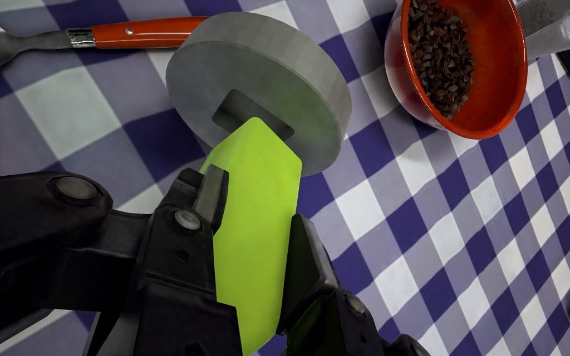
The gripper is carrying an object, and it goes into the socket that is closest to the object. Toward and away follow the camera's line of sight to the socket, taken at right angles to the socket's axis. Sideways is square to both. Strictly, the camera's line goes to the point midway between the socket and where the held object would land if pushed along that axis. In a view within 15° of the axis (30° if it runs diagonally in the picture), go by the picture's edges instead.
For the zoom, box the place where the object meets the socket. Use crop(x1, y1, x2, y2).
crop(120, 10, 430, 320)
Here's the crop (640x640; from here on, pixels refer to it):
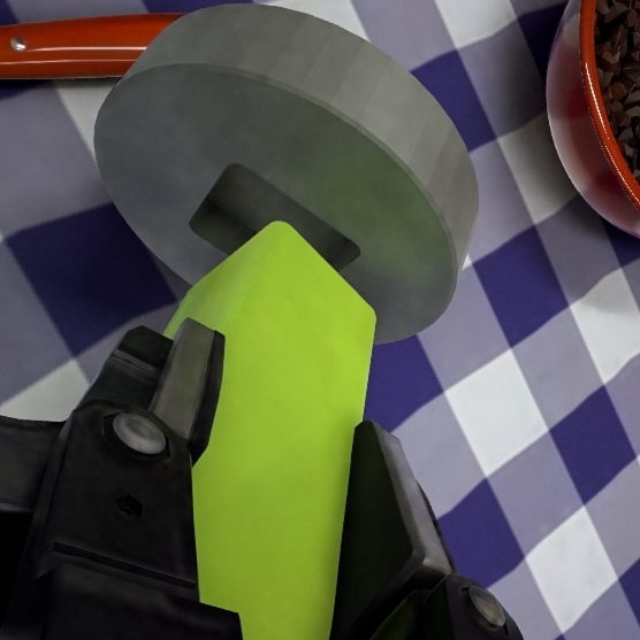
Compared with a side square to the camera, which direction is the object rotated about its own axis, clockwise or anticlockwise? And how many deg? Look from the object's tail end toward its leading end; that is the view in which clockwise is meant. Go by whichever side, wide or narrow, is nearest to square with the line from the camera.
28.7 deg clockwise
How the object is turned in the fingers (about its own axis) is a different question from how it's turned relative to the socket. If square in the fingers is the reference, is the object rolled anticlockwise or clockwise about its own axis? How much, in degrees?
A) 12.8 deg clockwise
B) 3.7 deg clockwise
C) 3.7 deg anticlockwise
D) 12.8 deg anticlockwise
A
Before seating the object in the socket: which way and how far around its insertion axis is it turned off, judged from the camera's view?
clockwise 11.2°
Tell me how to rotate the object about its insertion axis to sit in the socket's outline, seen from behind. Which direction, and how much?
Counterclockwise, 11.2 degrees
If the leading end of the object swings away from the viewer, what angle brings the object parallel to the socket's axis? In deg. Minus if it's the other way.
-24.6
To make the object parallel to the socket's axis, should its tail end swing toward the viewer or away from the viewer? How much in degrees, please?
24.6 deg away
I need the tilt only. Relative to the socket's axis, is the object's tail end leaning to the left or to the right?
Right
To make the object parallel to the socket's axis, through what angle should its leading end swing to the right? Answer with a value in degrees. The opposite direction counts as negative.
3.1
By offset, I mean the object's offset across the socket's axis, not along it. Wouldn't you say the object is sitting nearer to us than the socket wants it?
No
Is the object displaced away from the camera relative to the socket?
Yes
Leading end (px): x=283, y=300
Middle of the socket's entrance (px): x=270, y=238
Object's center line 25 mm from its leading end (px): x=258, y=370
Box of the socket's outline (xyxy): [185, 156, 366, 301]
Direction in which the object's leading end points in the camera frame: [0.13, -0.62, 0.77]
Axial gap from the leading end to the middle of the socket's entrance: 12.6 mm
